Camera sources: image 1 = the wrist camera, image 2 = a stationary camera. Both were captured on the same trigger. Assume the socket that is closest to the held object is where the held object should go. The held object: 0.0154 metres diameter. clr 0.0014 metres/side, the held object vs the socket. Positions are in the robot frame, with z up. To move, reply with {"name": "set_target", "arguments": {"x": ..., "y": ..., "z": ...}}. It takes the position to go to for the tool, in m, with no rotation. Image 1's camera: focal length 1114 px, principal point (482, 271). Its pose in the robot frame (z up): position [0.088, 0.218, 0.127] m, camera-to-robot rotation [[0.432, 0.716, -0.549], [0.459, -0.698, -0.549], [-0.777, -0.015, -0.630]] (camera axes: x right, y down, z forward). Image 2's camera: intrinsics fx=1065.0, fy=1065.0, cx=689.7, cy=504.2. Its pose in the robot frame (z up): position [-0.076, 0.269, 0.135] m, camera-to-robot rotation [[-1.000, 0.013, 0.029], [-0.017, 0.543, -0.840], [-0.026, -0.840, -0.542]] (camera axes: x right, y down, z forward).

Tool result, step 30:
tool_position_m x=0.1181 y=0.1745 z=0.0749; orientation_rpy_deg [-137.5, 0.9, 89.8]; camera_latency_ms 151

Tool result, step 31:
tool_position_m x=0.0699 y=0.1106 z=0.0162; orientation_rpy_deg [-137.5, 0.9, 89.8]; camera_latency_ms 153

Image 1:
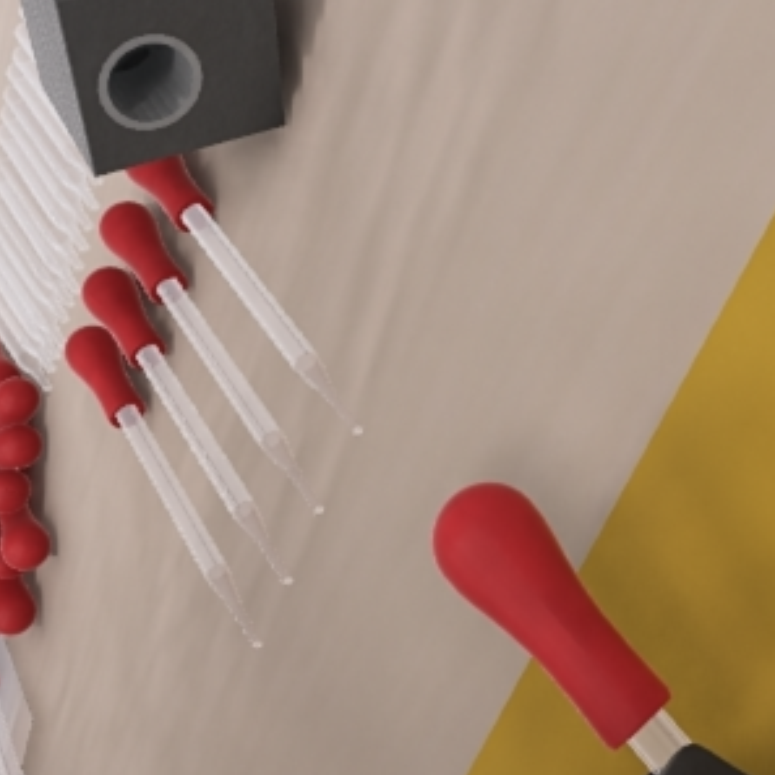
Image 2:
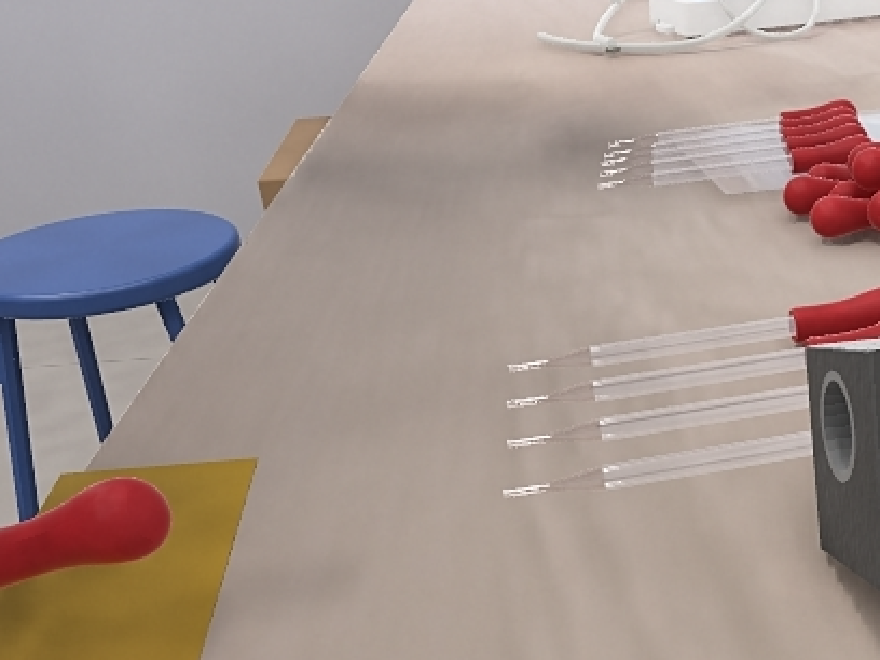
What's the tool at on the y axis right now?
0.1106
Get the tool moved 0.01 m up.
{"name": "set_target", "arguments": {"x": 0.0699, "y": 0.1106, "z": 0.0262}}
